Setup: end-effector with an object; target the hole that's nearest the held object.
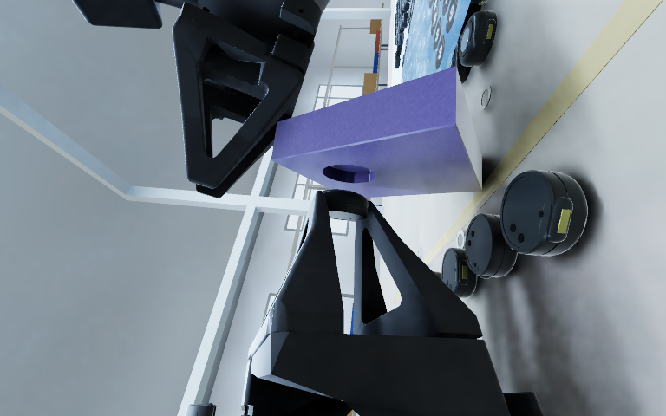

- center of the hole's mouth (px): (349, 174)
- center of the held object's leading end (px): (342, 193)
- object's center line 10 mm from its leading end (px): (340, 211)
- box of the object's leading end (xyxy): [319, 187, 365, 199]
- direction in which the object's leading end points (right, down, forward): [0.12, -0.98, 0.18]
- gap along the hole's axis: 12.4 mm
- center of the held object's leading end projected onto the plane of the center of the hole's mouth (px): (344, 172)
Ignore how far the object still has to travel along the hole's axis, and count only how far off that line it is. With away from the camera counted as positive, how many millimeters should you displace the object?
3.1 mm
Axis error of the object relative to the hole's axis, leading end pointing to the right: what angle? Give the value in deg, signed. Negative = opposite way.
0.8
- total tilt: 1.3°
